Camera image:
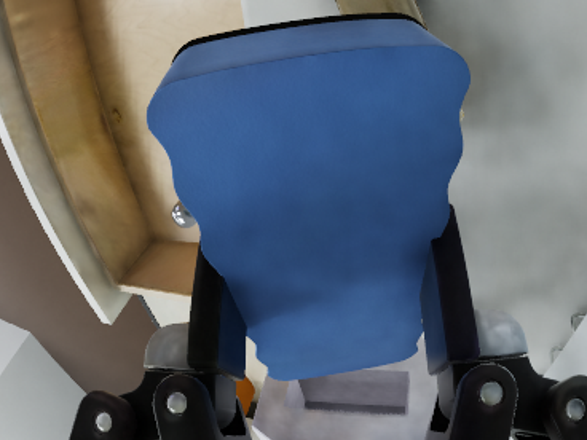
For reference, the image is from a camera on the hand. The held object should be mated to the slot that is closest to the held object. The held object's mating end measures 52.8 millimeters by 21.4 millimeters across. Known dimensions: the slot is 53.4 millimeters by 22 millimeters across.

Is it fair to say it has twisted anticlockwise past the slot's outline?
Yes
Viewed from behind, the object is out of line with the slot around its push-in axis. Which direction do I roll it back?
Clockwise
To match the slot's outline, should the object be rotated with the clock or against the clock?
with
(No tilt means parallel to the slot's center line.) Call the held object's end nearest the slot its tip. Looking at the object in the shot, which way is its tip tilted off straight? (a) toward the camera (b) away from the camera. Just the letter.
b
